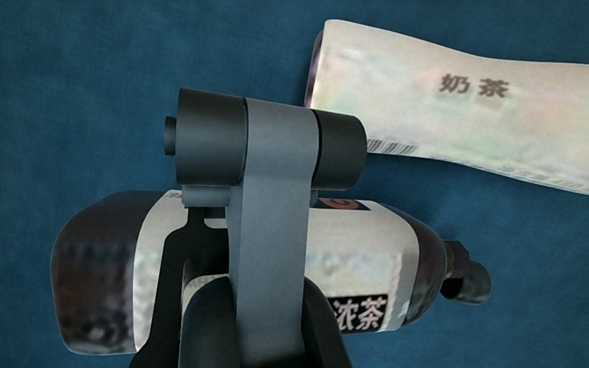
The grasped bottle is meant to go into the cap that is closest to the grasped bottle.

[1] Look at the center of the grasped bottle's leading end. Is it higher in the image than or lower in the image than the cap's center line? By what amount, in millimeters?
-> Higher, 12 mm
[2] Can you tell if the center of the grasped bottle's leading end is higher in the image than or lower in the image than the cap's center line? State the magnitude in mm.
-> Higher, 12 mm
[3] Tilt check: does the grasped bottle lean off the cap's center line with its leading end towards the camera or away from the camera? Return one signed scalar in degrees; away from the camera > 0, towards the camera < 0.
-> 12
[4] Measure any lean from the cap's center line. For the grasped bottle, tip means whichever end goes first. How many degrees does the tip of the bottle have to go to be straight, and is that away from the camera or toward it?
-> 12°, toward the camera
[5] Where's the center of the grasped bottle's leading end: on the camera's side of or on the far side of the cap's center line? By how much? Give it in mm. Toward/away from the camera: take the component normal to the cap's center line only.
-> Camera's side, 10 mm
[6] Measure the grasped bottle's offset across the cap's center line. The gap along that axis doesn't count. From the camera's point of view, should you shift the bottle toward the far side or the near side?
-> The far side
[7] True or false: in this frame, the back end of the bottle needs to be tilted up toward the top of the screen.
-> True
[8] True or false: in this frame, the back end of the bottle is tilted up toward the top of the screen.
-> False
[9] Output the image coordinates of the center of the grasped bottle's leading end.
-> (453, 258)
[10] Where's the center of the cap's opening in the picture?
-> (449, 276)
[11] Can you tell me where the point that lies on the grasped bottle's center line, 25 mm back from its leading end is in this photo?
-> (418, 258)
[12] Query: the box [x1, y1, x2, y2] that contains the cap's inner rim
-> [437, 257, 462, 297]
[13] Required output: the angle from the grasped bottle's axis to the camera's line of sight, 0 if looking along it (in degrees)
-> 44 degrees
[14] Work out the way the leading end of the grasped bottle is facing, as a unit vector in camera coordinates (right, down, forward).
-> [0.97, 0.06, 0.24]
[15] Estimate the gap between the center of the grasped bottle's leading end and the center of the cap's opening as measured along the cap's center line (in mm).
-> 5 mm
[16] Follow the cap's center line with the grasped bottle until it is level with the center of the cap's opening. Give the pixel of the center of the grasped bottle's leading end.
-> (460, 259)
